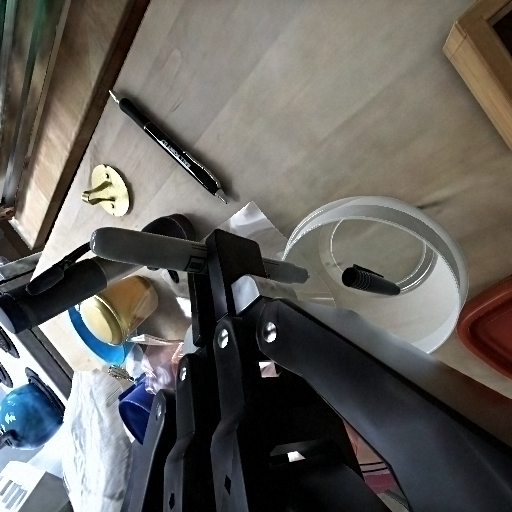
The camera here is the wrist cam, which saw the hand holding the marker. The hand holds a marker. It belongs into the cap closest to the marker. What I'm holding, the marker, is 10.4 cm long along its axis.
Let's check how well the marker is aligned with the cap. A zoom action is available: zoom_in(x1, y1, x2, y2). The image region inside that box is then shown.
zoom_in(250, 210, 400, 360)
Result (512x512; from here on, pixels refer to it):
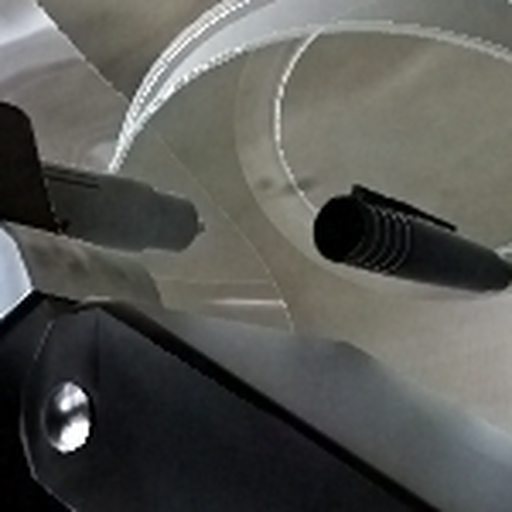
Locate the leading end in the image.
(202, 228)
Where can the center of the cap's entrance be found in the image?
(339, 228)
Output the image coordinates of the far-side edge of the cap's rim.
(315, 222)
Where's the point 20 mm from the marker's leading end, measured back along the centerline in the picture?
(118, 213)
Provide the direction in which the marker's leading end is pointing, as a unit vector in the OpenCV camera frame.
[0.74, 0.15, 0.65]
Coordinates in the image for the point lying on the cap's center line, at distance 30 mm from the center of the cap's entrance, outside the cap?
(220, 193)
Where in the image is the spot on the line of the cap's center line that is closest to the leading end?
(202, 188)
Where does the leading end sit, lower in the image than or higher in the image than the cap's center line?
Lower
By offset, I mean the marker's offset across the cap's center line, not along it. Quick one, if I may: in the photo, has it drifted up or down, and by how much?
Down, 6 mm
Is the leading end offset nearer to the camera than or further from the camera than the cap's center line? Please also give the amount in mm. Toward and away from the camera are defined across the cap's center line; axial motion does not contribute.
3 mm nearer
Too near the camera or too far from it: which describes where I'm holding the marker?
Too near the camera.
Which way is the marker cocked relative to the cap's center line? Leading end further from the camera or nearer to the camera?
Further
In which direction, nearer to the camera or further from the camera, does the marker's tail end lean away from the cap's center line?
Nearer
